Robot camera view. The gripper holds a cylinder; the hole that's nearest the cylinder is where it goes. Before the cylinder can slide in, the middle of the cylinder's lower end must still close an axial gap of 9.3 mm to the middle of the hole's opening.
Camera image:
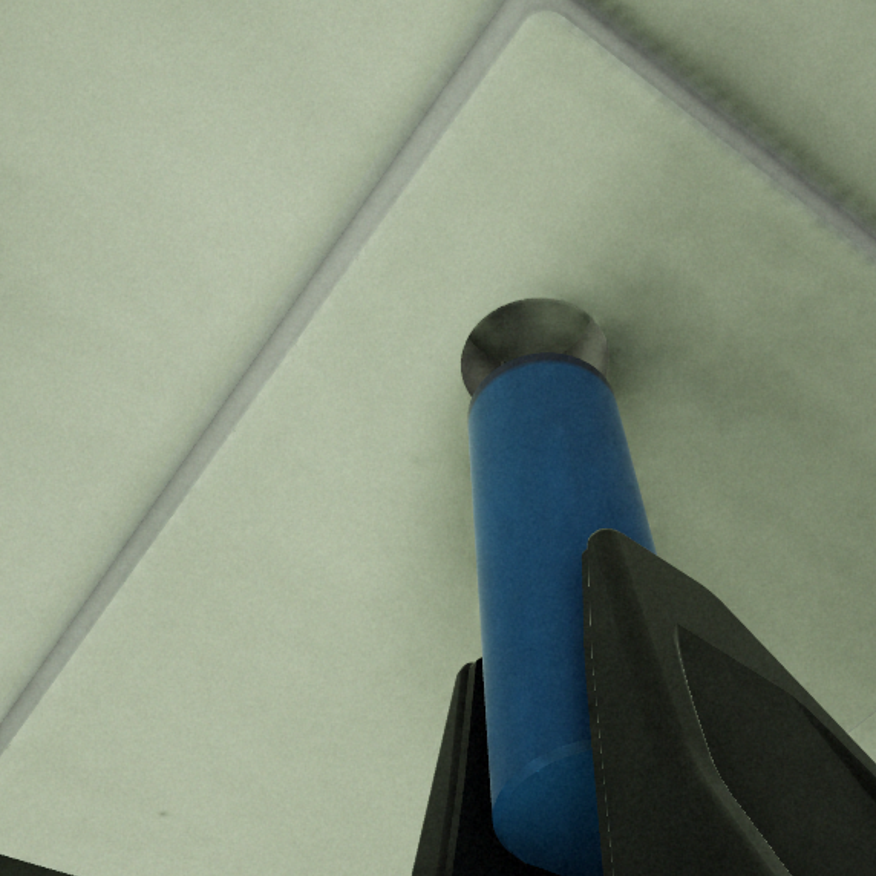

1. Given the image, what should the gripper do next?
It's lined up and straight, so push it straight in.

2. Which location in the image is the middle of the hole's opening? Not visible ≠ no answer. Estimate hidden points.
(535, 364)

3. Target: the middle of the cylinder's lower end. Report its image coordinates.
(542, 414)

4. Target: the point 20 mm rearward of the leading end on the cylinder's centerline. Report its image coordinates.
(563, 536)

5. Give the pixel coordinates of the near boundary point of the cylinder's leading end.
(531, 350)

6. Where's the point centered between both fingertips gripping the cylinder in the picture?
(591, 629)

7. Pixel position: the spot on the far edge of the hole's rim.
(545, 424)

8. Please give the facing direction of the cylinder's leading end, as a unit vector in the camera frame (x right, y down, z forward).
[-0.10, -0.58, 0.81]

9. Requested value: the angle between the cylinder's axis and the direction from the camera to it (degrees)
35

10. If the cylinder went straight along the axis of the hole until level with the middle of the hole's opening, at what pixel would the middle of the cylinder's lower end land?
(534, 368)
